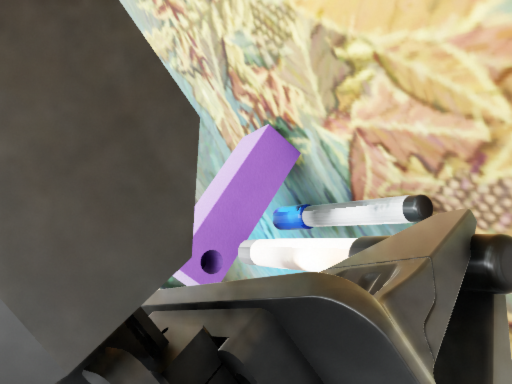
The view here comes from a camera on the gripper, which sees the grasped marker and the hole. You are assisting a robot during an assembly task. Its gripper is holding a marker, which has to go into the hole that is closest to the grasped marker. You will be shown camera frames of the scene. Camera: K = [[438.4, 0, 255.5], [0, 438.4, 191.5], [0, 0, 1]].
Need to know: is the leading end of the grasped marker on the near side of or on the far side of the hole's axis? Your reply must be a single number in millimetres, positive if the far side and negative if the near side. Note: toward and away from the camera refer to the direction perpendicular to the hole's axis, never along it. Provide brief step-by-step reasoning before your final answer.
Leading end at (247, 251), hole at (211, 261)
Gap along the axis ≈ 32.5 mm
Pushed straight in, it lands at (221, 251)
Its miss has a component of 9.1 px to the far side
Scale that way ≈ 1.69 px/mm
Offset = 9.1 / 1.69 = 5.4 mm
Answer: 5.4
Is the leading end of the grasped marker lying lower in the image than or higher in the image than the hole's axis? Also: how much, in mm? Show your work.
Leading end at (247, 251), hole at (211, 261)
Gap along the axis ≈ 32.5 mm
Pushed straight in, it lands at (221, 251)
Its miss has a component of 10.6 px toward the top of the picture
Scale that way ≈ 1.84 px/mm
Offset = 10.6 / 1.84 = 5.8 mm
Answer: 5.8 mm higher
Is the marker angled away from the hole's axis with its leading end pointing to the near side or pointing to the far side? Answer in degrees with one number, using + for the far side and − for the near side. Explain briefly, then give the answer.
Leading end at (247, 251)
50 mm back along its center line: (303, 254)
If it were straight, that would be at (304, 252)
The difference has a component of 0.6 px to the near side
At about 2.17 px/mm, that's 0.6 / 2.17 = 0.3 mm
Its tail end leans asin(0.3 / 50) = 0° that way
Answer: 0
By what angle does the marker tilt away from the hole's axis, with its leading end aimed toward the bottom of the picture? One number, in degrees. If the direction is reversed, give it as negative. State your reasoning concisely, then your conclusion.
Leading end at (247, 251)
50 mm back along its center line: (303, 254)
If it were straight, that would be at (304, 252)
The difference has a component of 2.2 px toward the bottom of the picture
At about 2.61 px/mm, that's 2.2 / 2.61 = 0.8 mm
Its tail end leans asin(0.8 / 50) = 1° that way, so its leading end points toward the top of the picture
Answer: -1
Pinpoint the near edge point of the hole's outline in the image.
(200, 261)
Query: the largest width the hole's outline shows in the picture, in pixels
24
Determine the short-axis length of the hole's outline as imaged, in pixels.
22
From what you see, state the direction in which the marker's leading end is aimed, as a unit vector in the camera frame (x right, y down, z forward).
[-0.45, 0.10, 0.89]
